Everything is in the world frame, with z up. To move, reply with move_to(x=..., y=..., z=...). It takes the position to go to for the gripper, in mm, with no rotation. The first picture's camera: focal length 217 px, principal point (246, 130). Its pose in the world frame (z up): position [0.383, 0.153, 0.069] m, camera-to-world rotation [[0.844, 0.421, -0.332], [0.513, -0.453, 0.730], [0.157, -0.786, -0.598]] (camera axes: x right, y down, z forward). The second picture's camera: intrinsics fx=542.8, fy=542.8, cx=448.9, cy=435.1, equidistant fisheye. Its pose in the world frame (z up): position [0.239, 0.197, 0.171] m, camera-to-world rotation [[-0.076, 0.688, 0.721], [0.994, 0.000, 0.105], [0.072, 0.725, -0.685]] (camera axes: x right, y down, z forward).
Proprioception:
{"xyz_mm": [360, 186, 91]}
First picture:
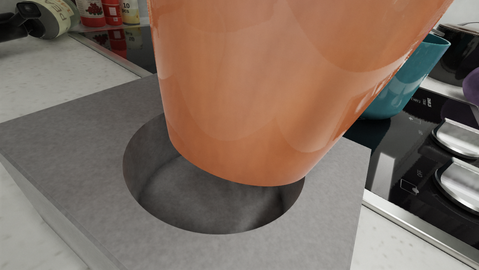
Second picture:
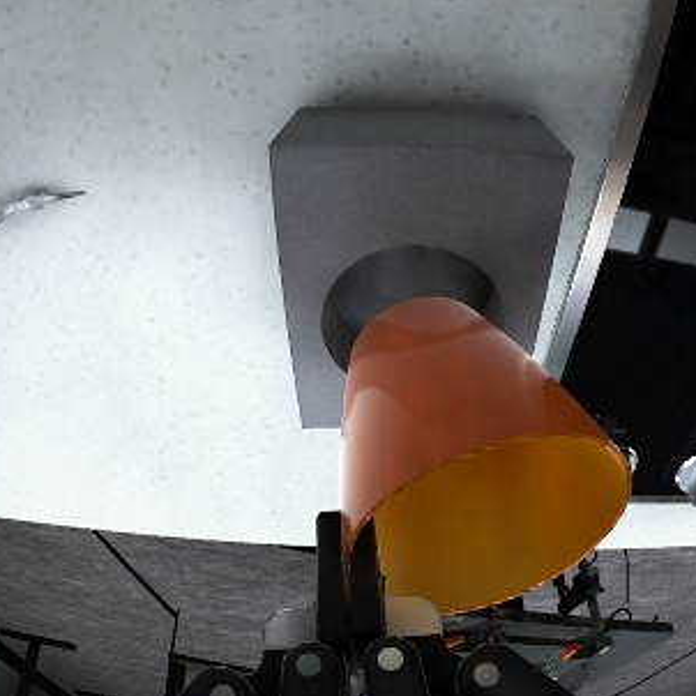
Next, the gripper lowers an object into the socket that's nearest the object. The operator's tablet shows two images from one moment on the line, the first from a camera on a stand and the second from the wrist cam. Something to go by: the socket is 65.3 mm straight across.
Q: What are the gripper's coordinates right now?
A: [360, 186, 91]
